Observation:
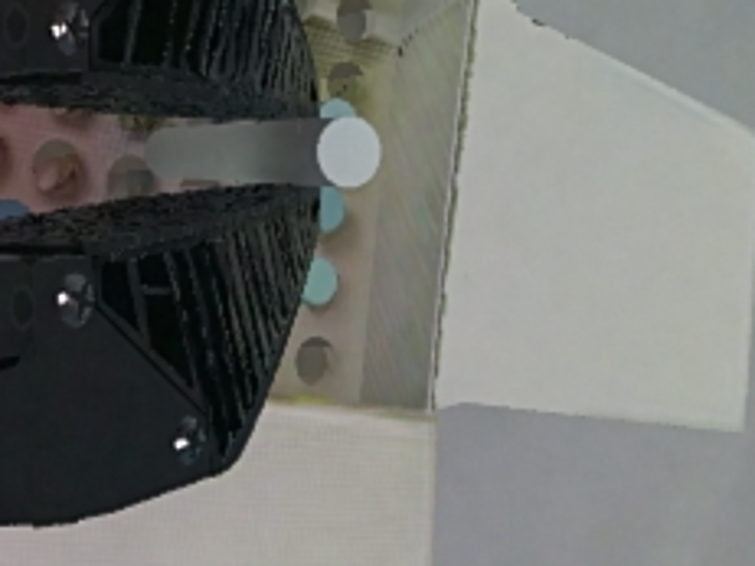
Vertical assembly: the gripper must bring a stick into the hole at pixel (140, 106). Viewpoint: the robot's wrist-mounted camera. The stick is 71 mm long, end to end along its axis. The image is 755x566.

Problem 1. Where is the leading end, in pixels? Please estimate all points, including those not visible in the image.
(165, 152)

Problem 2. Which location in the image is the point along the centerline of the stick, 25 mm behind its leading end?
(218, 152)

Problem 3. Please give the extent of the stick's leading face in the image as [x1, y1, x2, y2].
[142, 127, 188, 177]

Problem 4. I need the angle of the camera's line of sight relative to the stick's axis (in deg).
19°

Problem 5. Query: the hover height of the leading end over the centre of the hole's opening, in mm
7.0 mm

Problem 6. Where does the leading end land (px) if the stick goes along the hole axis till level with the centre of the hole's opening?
(146, 155)

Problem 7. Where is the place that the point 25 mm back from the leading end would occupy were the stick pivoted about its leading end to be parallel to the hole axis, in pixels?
(243, 141)

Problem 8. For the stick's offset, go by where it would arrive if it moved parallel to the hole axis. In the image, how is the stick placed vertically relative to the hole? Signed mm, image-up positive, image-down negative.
-7.9 mm

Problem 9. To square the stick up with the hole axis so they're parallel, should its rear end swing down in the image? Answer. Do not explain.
No

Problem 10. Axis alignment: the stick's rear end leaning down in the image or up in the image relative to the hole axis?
Down

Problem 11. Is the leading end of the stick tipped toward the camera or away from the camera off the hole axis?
Away

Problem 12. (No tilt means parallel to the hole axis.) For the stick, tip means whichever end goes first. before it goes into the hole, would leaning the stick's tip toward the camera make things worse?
no

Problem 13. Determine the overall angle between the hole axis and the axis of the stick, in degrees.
10°
